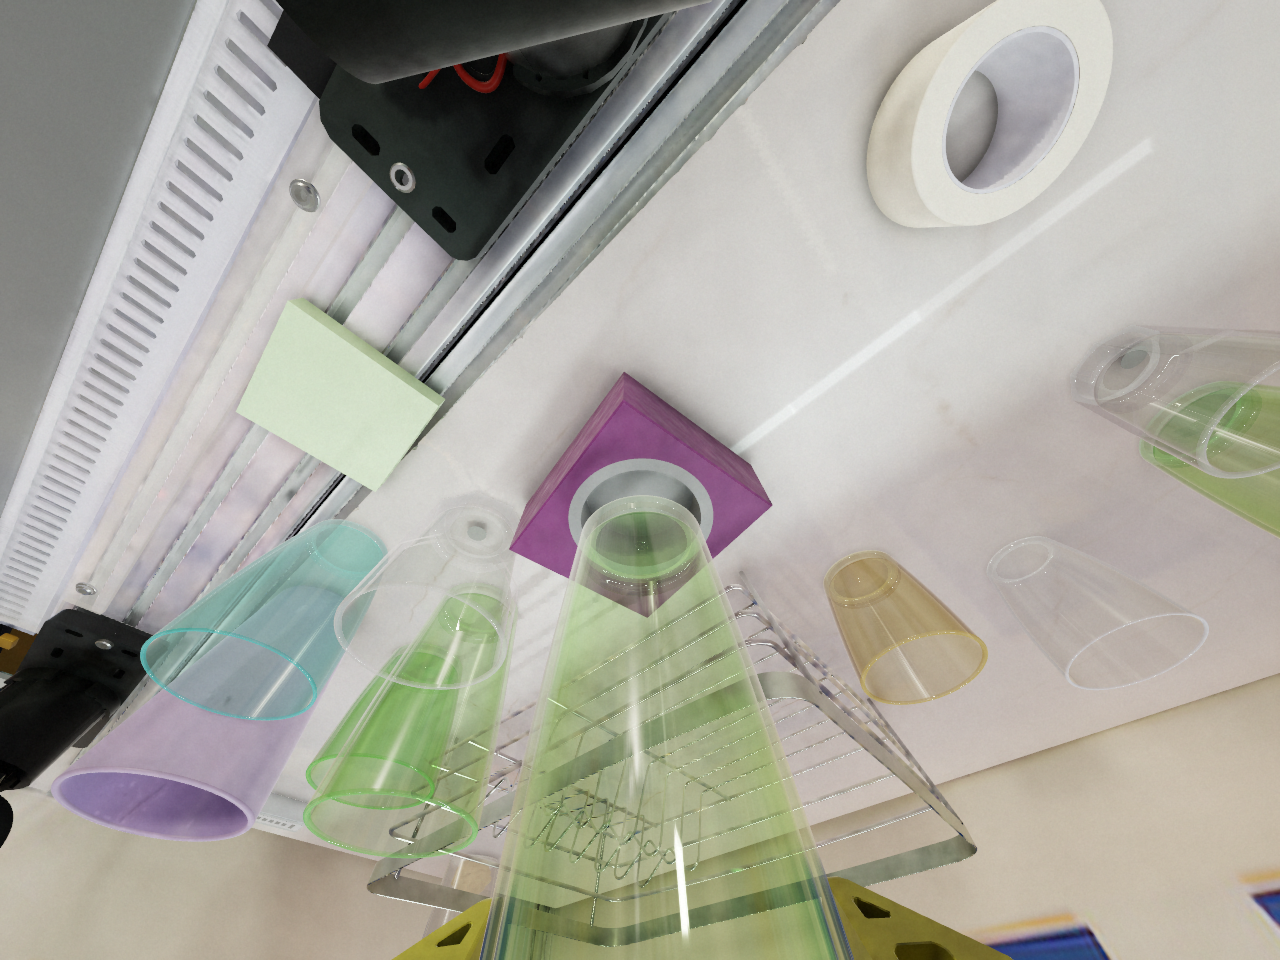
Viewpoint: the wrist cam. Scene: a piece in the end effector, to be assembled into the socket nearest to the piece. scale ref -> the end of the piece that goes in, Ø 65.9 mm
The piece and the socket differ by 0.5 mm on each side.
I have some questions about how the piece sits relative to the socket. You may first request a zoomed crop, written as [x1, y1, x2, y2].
[350, 300, 1010, 960]
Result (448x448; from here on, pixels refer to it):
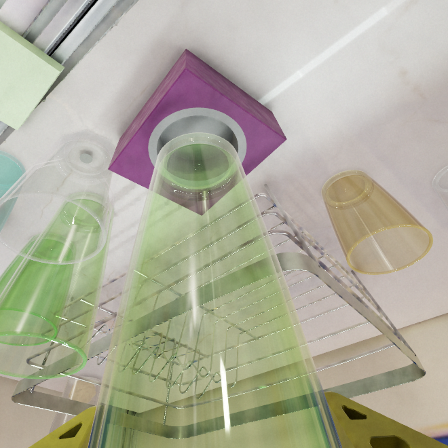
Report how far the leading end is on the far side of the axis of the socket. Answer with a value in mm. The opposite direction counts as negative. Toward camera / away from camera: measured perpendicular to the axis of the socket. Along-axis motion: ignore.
-6
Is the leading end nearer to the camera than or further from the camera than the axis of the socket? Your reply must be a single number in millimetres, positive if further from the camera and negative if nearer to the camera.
-6
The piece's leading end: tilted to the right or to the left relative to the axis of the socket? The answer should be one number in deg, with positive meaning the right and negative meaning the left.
-0.5
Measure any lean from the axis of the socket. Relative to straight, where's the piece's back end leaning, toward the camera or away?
It's leaning away from the camera.
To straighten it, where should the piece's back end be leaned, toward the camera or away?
It should be leaned toward the camera.
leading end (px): [197, 163]
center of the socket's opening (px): [197, 150]
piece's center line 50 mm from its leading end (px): [200, 224]
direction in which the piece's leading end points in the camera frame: [-0.04, -0.60, 0.80]
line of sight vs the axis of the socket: 37.4°
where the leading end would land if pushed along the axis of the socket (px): [196, 144]
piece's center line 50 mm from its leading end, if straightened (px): [200, 219]
